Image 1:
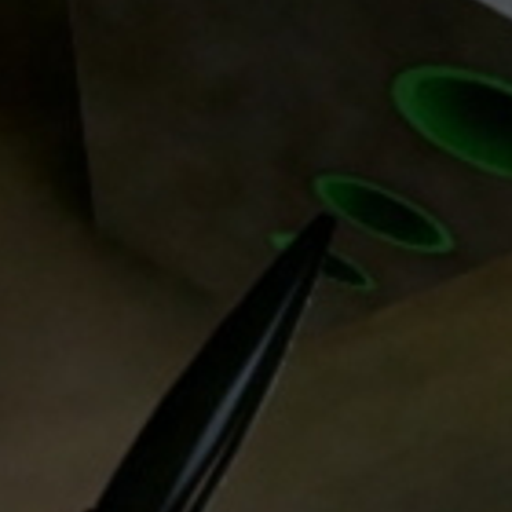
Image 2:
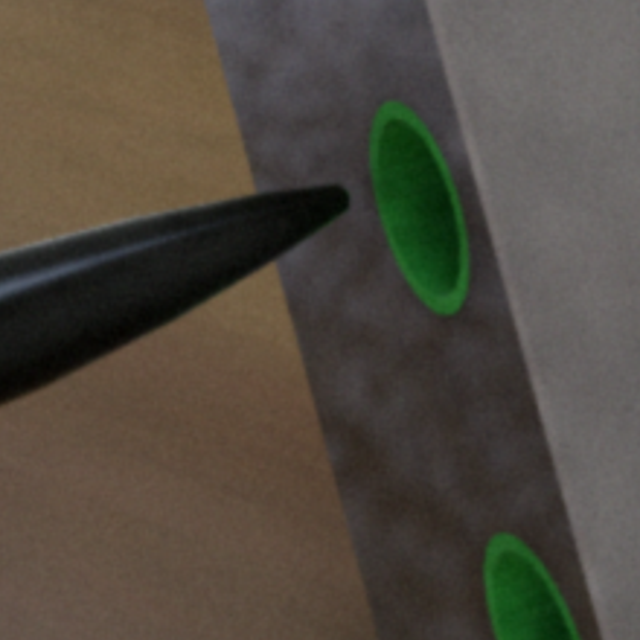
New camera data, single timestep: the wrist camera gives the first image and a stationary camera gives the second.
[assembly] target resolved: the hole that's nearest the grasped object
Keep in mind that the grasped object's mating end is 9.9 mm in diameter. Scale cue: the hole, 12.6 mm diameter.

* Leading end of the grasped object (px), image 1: [331, 212]
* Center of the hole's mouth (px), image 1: [382, 214]
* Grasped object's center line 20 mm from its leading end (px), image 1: [224, 385]
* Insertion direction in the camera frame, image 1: [0.48, -0.88, 0.01]
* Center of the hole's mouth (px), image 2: [417, 208]
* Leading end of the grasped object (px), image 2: [350, 193]
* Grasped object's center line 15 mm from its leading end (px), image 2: [153, 269]
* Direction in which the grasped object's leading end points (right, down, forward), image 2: [0.90, -0.33, 0.28]
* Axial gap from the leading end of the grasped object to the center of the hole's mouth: 2.8 mm
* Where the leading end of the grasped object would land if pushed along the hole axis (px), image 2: [385, 183]
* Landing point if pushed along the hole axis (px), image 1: [344, 188]
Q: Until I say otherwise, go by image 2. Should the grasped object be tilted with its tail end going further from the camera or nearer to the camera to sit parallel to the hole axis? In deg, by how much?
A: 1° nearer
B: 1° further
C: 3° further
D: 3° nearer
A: D
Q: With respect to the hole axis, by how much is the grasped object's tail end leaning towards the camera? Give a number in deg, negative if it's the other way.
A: -3
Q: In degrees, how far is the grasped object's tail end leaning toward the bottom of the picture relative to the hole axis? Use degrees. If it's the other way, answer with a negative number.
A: 5
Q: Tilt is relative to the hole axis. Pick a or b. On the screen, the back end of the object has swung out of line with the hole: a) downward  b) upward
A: a
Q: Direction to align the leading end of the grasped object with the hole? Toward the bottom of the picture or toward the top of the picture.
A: Down
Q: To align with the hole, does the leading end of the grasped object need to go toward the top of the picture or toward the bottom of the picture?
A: Down
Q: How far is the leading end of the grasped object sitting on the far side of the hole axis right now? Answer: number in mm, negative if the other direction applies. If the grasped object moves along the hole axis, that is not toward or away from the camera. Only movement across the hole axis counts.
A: 4.6
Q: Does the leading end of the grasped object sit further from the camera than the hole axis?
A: Yes
